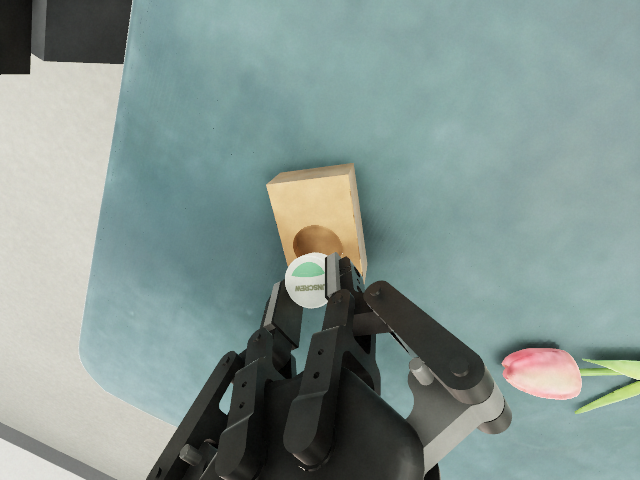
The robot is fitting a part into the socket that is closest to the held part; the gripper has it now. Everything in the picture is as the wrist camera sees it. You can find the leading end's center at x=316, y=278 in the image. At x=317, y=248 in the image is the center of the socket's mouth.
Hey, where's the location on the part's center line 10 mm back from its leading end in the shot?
x=311, y=280
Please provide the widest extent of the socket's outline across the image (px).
51 px
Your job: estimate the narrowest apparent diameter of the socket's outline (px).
43 px
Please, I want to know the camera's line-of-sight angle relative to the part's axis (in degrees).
21°
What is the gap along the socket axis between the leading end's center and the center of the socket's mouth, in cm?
1.99 cm
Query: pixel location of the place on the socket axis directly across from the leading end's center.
x=310, y=264
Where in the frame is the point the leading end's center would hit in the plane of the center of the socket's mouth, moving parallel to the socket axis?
x=323, y=261
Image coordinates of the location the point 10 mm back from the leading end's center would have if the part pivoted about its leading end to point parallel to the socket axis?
x=312, y=287
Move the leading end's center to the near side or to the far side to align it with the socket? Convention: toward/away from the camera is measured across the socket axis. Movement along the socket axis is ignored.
Near side
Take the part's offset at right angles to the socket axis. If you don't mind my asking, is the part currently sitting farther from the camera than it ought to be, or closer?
farther
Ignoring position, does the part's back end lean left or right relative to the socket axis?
Left
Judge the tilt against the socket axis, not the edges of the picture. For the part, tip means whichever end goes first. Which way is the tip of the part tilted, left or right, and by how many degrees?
Right, 14 degrees
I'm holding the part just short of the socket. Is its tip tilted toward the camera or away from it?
Away from the camera.
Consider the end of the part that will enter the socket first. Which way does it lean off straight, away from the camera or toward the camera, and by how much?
Away from the camera, 21°
